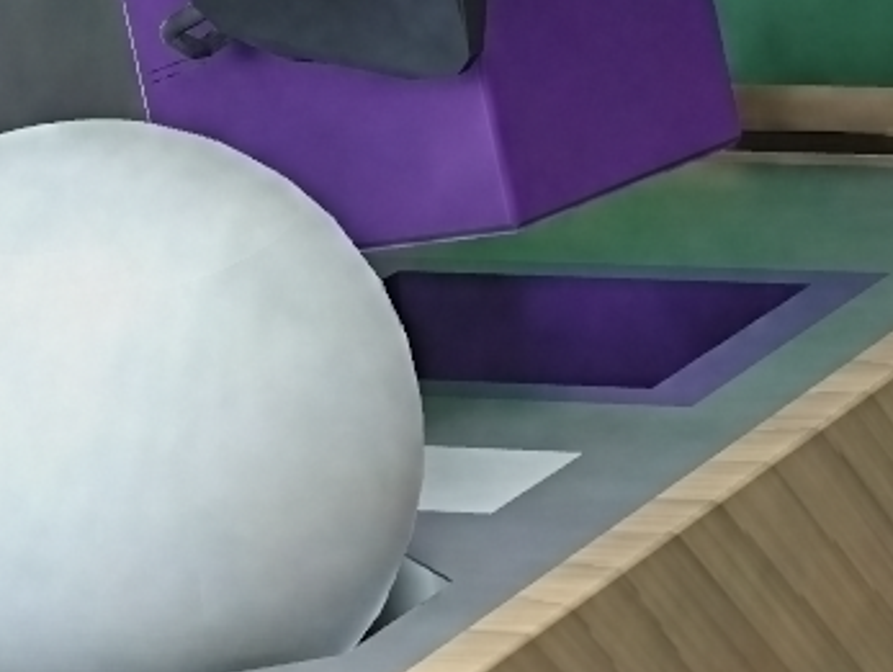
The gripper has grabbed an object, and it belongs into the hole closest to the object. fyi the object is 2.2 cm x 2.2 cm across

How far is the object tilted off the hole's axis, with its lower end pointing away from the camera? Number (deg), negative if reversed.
-5
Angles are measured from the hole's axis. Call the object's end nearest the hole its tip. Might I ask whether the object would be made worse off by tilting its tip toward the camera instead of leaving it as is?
Yes
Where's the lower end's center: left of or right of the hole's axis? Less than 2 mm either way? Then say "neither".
left
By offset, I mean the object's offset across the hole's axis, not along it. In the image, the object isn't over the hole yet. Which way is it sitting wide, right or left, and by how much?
Left, 2.5 mm
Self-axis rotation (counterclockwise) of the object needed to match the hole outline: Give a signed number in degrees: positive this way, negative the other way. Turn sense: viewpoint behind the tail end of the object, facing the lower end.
11
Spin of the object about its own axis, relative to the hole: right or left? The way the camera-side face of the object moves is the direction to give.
left
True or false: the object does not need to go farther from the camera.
False
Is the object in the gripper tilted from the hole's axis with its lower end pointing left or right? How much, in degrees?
right, 9 degrees
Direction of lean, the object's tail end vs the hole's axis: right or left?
left
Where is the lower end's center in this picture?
(465, 208)
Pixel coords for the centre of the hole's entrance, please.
(519, 327)
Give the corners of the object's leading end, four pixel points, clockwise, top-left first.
(175, 277), (416, 186), (750, 141), (519, 234)
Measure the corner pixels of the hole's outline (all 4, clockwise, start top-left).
(210, 371), (405, 269), (815, 284), (645, 390)
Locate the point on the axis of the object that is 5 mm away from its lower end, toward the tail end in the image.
(445, 115)
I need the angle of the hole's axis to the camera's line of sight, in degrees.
77 degrees
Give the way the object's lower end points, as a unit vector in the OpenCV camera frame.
[0.20, 0.98, 0.08]
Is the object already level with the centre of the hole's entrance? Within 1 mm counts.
no
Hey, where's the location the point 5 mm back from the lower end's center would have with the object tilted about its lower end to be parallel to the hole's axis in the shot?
(460, 114)
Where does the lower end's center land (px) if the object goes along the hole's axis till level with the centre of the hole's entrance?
(475, 380)
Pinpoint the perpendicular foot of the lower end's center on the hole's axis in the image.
(511, 161)
